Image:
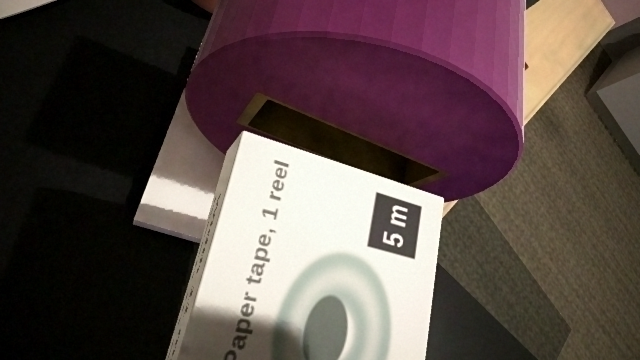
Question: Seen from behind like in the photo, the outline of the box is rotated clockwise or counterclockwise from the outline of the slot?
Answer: counterclockwise
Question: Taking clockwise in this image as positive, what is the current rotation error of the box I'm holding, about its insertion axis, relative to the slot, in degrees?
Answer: -2°
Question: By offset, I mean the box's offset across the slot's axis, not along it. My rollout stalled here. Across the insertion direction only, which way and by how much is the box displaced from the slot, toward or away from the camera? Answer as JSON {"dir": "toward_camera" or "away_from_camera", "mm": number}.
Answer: {"dir": "toward_camera", "mm": 10}
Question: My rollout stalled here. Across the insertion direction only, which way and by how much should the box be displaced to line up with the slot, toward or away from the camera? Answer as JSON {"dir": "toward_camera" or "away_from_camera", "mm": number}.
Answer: {"dir": "away_from_camera", "mm": 10}
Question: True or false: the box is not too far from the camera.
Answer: True
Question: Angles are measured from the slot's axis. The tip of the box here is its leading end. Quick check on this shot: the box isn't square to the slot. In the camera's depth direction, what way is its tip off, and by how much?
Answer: Toward the camera, 4°
